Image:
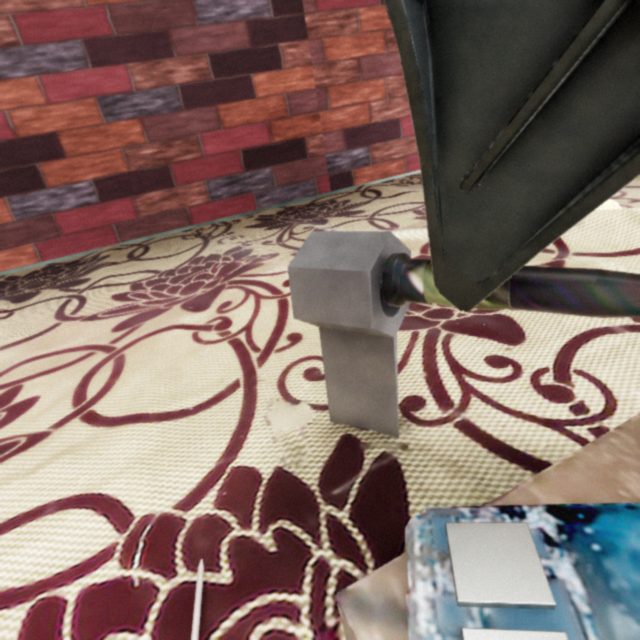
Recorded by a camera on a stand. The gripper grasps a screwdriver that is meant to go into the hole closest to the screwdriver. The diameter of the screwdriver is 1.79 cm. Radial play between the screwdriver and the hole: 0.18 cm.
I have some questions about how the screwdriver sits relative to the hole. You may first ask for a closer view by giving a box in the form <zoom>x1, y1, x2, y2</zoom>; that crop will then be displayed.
<zoom>290, 150, 610, 470</zoom>
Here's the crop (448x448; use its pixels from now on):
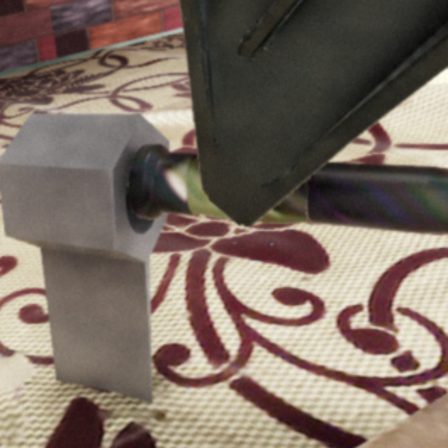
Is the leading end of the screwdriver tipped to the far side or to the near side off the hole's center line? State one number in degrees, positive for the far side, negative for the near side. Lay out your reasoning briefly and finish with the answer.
If it were straight, the screwdriver would be seen about 66° from end-on
It's seen about 66° from end-on
Its tail end leans 66 - 66 = 0°
Answer: 0
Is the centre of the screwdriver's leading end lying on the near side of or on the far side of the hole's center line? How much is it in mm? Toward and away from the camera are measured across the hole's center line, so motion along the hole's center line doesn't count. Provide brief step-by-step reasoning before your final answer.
Leading end at (142, 181), hole at (144, 191)
Gap along the axis ≈ 2.2 mm
Pushed straight in, it lands at (134, 180)
Its miss has a component of 11.2 px to the near side
Scale that way ≈ 1.69 px/mm
Offset = 11.2 / 1.69 = 6.6 mm
Answer: Near side, 6.6 mm
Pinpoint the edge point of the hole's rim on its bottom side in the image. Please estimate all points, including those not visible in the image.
(141, 234)
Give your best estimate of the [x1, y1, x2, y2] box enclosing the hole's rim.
[125, 149, 161, 234]
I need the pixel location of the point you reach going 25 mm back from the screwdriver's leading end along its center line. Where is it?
(248, 188)
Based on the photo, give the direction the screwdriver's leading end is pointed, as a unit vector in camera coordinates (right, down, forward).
[-0.83, -0.11, 0.54]
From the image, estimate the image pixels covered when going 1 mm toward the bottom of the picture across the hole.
4.0
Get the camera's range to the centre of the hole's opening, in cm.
15.5 cm
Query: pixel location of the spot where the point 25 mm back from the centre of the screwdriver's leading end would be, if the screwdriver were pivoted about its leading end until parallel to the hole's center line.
(248, 188)
